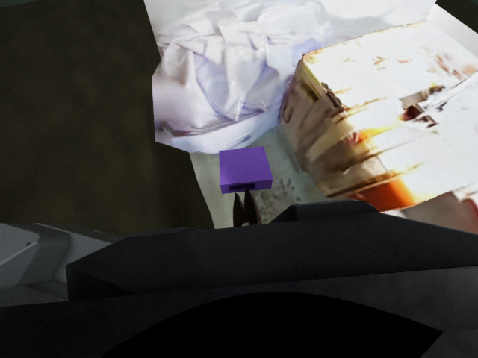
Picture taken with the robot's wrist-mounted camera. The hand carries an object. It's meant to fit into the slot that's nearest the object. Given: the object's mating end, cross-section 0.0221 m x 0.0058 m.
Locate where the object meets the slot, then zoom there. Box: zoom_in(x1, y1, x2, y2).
zoom_in(160, 160, 260, 260)
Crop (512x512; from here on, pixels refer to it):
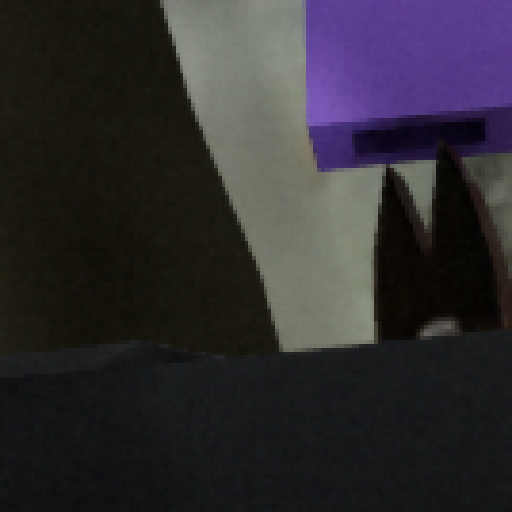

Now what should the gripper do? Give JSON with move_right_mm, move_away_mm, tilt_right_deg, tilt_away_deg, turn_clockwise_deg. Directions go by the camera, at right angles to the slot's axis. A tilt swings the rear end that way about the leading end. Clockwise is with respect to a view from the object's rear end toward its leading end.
{"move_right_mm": 0.1, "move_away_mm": -0.4, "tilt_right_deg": 0, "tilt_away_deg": 0, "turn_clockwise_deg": 30}

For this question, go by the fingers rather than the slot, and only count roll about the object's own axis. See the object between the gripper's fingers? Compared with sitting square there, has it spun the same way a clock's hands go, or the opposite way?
It has spun the opposite way to a clock's hands, by 27°.

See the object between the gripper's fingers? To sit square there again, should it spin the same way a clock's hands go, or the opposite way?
It should spin the same way as a clock's hands, by 27°.
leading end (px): (421, 156)
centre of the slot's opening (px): (419, 137)
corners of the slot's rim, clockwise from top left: (350, 132), (487, 118), (485, 142), (354, 156)
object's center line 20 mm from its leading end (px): (435, 260)
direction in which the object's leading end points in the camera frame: [-0.10, -0.78, 0.62]
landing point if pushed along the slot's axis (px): (419, 138)
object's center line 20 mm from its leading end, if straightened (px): (434, 260)
